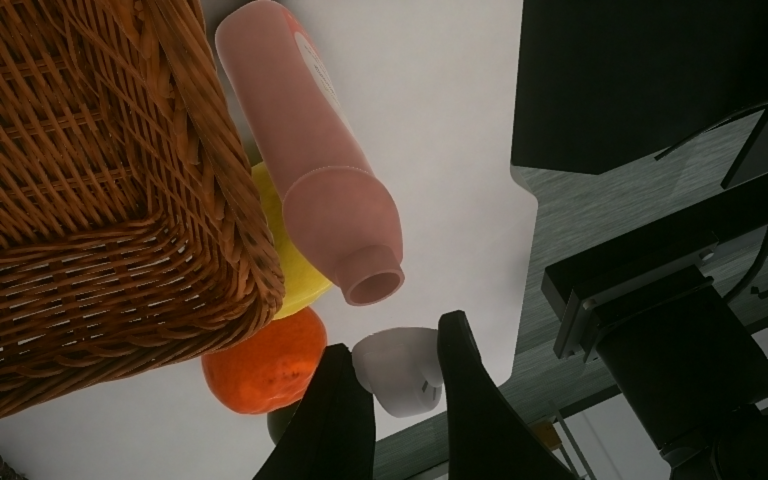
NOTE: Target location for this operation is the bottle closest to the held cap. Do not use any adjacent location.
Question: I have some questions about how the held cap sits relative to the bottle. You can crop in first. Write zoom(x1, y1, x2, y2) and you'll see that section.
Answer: zoom(290, 240, 530, 480)
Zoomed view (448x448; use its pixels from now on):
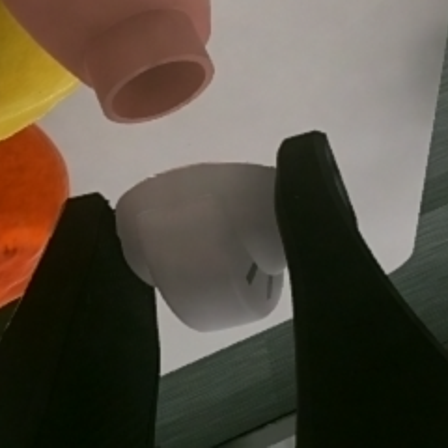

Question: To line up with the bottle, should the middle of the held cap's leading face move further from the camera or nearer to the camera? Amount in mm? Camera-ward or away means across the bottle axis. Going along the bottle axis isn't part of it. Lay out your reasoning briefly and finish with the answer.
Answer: Leading end at (207, 197), bottle at (159, 90)
Gap along the axis ≈ 18.9 mm
Pushed straight on, it lands at (162, 94)
Its miss has a component of 4.9 px further from the camera
Scale that way ≈ 2.83 px/mm
Offset = 4.9 / 2.83 = 1.7 mm
Final answer: Nearer, 1.7 mm

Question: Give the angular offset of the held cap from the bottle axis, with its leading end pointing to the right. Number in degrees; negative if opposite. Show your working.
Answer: Leading end at (207, 197)
10 mm back along its center line: (215, 260)
If it were straight, that would be at (234, 256)
The difference has a component of 18.5 px to the left
At about 6.82 px/mm, that's 18.5 / 6.82 = 2.7 mm
Its tail end leans asin(2.7 / 10) = 16° that way, so its leading end points to the right
Final answer: 16

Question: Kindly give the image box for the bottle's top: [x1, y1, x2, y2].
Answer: [103, 54, 214, 124]

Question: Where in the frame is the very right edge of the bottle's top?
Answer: (214, 65)

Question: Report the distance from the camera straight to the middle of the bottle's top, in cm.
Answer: 18.4 cm

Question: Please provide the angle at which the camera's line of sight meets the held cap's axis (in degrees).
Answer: 68°
